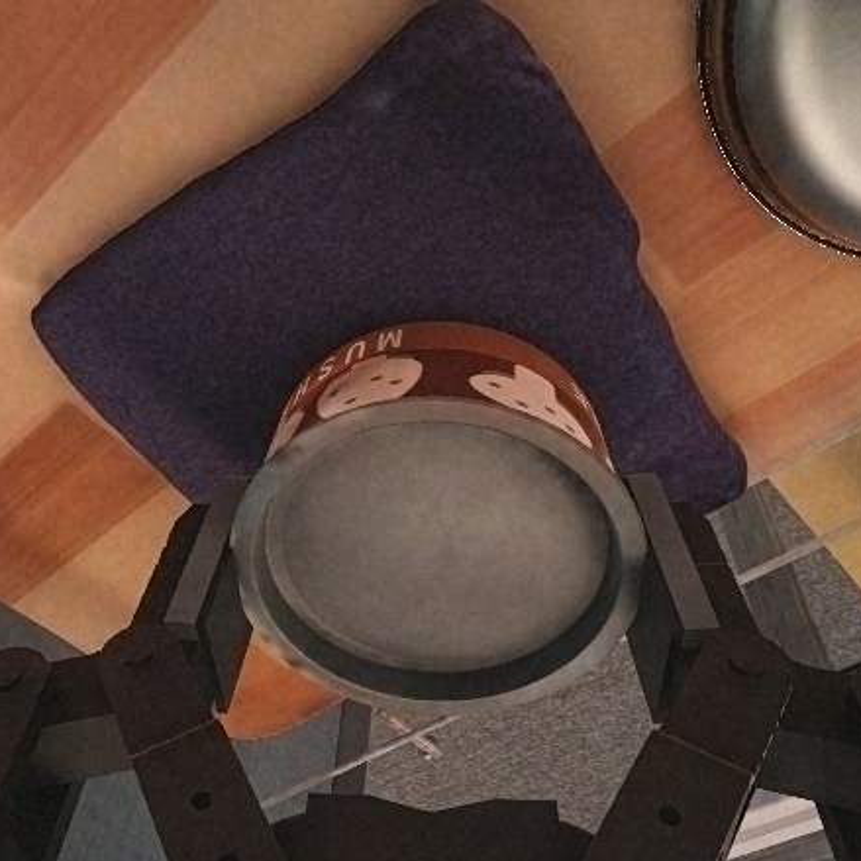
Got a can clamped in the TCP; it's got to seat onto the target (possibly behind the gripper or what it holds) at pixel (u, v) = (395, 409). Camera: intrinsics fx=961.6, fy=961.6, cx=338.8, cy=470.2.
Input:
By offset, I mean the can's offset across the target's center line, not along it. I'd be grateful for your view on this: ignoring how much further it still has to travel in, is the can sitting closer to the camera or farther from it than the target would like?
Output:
farther

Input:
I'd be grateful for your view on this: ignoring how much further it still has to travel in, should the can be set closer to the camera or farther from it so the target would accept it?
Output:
closer

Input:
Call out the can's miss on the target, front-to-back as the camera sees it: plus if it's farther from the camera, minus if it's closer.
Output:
+9 mm

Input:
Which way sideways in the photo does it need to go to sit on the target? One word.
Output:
left

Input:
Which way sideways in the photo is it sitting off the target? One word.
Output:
right

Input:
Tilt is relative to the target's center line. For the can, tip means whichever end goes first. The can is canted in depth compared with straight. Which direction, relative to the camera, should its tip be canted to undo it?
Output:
Toward the camera

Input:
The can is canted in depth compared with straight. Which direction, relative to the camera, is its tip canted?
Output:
Away from the camera
